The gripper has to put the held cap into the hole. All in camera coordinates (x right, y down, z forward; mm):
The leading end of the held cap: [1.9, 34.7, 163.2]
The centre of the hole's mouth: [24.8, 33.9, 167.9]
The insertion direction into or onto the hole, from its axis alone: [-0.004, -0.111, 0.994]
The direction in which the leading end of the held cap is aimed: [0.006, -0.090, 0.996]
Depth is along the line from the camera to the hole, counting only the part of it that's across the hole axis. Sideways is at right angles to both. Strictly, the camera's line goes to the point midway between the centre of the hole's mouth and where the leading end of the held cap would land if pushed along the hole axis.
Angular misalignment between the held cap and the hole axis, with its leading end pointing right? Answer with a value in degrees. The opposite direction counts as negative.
0.2

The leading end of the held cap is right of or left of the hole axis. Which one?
Left

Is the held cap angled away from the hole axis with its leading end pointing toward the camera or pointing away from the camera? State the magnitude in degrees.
Away, 1.3°
